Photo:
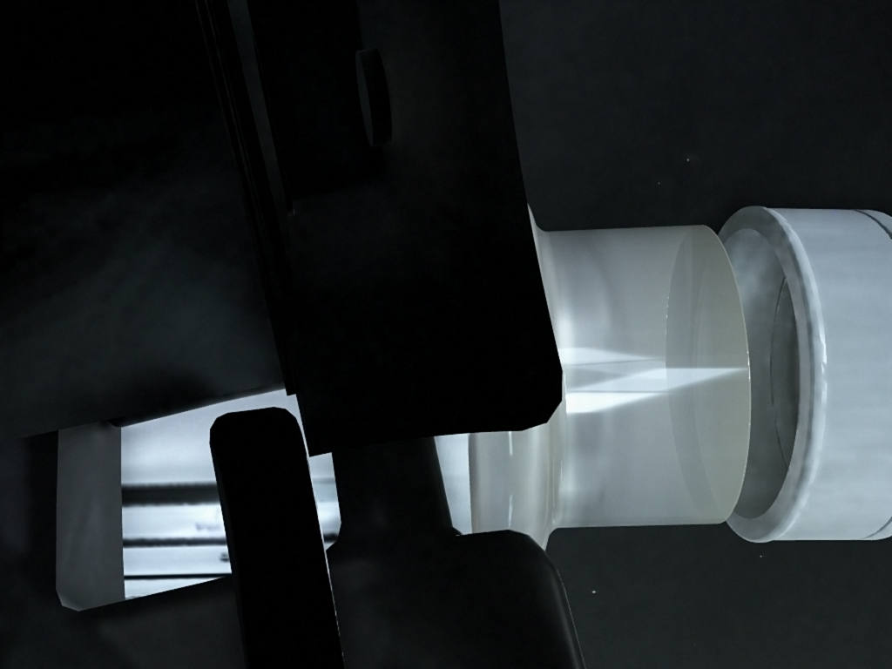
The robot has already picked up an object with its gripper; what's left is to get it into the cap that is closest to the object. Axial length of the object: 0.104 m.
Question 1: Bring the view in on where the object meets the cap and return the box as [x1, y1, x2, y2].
[382, 100, 892, 610]
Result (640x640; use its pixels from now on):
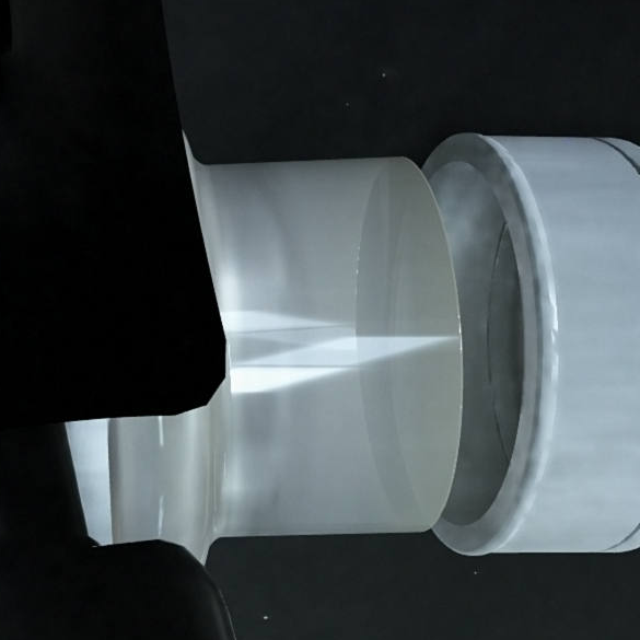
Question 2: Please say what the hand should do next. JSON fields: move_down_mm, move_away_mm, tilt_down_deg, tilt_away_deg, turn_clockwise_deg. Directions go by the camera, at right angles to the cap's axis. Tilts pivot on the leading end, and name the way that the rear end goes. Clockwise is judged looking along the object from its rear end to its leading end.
{"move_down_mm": -0.1, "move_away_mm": 2.9, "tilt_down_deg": -2, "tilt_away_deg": -2, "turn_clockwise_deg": 0}
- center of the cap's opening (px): (448,341)
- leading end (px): (401,342)
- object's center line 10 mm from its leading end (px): (294,346)
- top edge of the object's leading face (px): (391,159)
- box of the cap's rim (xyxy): [395, 160, 525, 523]
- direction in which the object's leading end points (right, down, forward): [1.00, -0.04, -0.05]
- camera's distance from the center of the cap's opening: 10.3 cm
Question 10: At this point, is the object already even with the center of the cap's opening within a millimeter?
no
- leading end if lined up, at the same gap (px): (392,341)
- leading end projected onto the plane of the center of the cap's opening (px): (459,342)
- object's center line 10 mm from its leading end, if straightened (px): (294,342)
